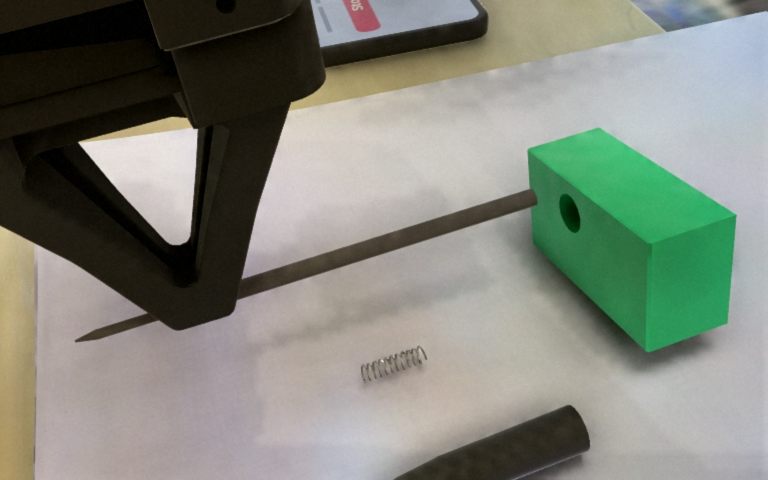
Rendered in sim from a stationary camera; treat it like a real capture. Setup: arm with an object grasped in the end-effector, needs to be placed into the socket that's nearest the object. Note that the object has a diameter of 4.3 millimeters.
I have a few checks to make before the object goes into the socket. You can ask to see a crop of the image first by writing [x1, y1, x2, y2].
[410, 100, 630, 320]
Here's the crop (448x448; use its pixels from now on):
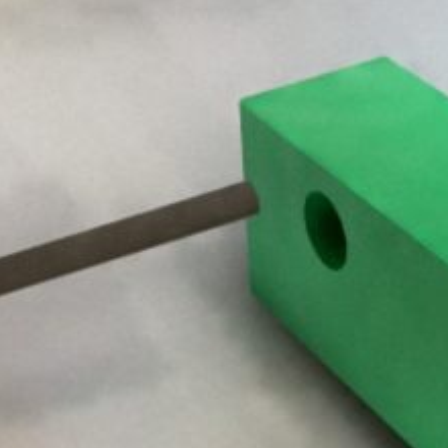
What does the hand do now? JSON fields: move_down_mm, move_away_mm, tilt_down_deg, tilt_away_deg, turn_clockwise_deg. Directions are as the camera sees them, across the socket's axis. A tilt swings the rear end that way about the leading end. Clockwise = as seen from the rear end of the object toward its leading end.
{"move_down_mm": 6.5, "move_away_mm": 3.8, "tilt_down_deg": 0, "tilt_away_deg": -6, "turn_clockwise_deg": 0}
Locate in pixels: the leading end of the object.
(252, 197)
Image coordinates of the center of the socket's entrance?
(325, 230)
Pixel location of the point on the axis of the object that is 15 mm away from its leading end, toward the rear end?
(134, 234)
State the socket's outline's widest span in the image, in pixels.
84
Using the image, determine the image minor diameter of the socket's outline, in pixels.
36
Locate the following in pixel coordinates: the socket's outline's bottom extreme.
(338, 271)
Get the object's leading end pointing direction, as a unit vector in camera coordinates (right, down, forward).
[0.95, -0.30, 0.12]
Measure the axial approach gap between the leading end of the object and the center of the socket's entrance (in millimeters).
9.4
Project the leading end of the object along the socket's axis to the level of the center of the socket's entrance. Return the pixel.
(321, 175)
